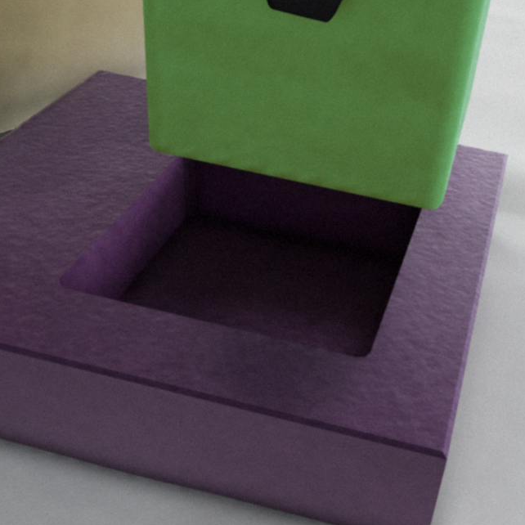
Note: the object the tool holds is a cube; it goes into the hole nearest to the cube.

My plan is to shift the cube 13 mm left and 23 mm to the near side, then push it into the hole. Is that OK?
Yes. It's already straight, so go ahead.
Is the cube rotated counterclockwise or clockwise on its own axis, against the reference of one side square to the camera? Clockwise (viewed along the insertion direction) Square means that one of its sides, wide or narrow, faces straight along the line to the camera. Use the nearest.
clockwise
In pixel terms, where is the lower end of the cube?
(327, 125)
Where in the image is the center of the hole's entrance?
(262, 236)
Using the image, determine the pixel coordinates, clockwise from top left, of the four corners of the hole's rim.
(186, 147), (425, 199), (367, 359), (53, 285)
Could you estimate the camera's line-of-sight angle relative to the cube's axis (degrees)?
65°
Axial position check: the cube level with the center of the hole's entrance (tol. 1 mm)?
no
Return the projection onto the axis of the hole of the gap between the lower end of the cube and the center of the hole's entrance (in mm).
16 mm
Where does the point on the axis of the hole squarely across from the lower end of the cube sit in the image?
(264, 169)
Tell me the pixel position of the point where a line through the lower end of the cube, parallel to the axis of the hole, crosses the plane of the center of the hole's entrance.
(321, 188)
